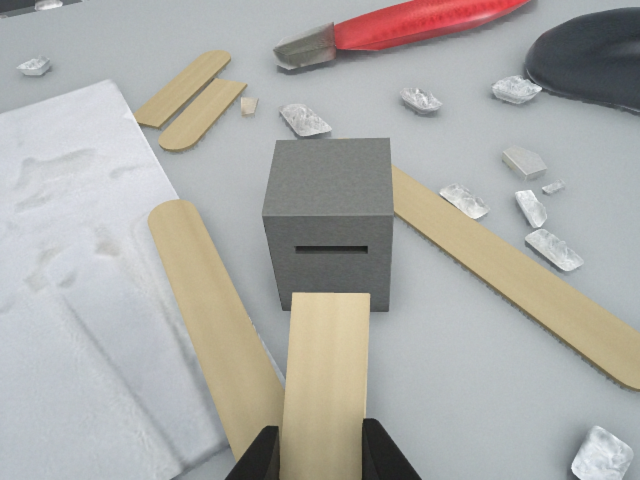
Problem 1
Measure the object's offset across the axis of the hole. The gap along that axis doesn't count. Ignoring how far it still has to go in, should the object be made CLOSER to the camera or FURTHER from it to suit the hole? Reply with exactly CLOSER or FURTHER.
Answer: FURTHER
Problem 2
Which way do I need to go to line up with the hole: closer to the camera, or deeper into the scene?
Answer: Deeper into the scene.
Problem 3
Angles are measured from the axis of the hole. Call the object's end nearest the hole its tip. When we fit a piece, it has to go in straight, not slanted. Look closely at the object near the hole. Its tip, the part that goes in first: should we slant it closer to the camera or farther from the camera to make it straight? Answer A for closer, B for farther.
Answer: B
